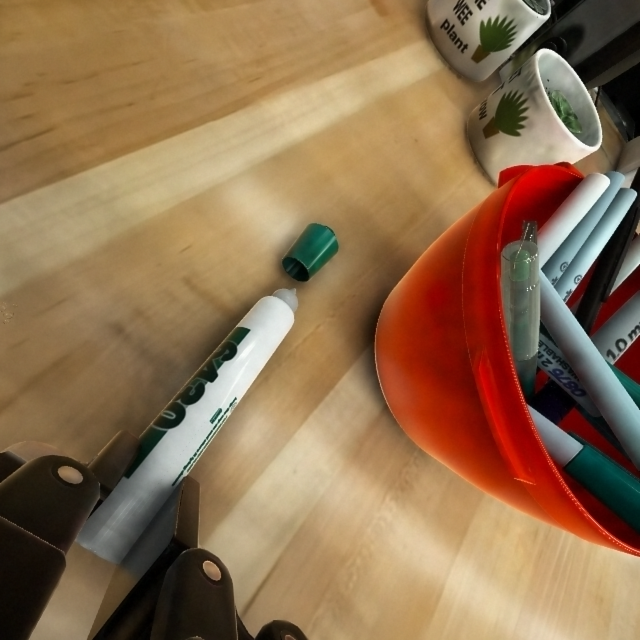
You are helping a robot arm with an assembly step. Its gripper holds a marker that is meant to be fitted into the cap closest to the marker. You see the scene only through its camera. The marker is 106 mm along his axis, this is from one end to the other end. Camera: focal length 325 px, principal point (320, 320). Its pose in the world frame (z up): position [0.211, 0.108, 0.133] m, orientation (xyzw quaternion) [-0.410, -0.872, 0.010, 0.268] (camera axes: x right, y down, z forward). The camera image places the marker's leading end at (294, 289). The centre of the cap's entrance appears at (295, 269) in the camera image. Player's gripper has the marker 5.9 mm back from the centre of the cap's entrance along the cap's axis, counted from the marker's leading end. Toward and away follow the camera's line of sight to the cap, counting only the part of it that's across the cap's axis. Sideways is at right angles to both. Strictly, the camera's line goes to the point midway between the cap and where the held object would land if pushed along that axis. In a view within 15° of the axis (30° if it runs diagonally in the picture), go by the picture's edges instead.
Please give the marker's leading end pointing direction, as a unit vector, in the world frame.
[-0.98, -0.01, -0.17]
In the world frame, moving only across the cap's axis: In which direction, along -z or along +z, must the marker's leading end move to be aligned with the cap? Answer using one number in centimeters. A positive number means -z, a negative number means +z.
-0.31
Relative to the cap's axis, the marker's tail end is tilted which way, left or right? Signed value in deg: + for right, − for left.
1
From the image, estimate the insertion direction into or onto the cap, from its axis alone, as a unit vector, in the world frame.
[-1.00, 0.00, 0.00]
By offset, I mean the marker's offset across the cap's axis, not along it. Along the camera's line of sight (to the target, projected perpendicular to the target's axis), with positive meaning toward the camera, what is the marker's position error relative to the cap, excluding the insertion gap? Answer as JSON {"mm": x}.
{"mm": -3.5}
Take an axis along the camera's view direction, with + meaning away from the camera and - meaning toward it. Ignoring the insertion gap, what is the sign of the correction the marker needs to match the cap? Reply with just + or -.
-
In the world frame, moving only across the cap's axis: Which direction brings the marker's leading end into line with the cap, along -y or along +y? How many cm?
0.56 cm -y
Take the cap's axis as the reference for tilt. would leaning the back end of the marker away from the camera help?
yes
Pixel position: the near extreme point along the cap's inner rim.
(301, 262)
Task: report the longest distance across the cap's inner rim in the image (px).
32
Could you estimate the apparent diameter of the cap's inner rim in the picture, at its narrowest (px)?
17
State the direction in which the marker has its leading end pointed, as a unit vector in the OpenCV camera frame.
[0.43, -0.66, 0.62]
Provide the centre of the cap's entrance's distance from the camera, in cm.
14.7 cm
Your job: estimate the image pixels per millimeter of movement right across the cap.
2.3
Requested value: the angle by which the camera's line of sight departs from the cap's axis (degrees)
58
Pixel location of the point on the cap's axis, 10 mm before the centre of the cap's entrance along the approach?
(282, 284)
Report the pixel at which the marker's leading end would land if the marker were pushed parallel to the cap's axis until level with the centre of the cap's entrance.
(301, 280)
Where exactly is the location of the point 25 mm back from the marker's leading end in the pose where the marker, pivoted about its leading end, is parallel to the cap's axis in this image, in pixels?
(260, 329)
